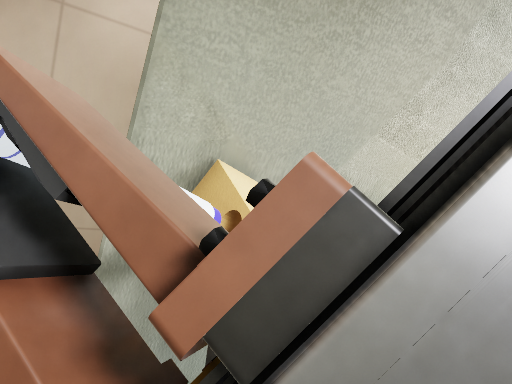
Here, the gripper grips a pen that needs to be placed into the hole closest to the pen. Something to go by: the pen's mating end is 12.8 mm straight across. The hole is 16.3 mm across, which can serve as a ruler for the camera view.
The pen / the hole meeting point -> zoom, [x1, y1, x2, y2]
[170, 190, 270, 290]
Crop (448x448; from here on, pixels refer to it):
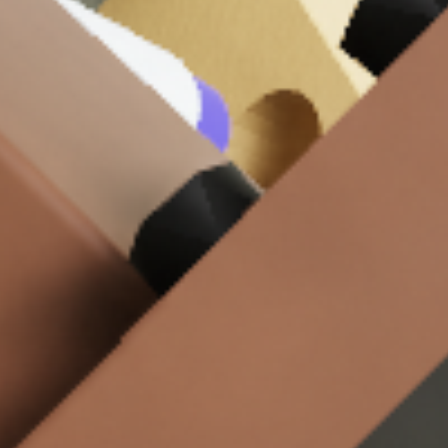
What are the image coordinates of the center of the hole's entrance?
(264, 165)
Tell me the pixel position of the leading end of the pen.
(181, 134)
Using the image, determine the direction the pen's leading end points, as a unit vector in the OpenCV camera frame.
[0.36, 0.29, 0.88]
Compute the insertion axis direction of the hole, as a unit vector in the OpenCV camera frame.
[0.68, 0.38, 0.63]
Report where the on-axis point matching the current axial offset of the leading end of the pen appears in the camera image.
(194, 135)
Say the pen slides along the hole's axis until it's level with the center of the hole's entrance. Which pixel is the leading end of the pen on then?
(251, 165)
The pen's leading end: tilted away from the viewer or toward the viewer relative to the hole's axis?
Away
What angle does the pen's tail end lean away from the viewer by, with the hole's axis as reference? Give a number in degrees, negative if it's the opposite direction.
-24
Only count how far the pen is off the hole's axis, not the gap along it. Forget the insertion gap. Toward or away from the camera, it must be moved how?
Toward the camera
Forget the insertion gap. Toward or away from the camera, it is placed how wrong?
Too far away from the camera
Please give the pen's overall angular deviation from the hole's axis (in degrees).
24°
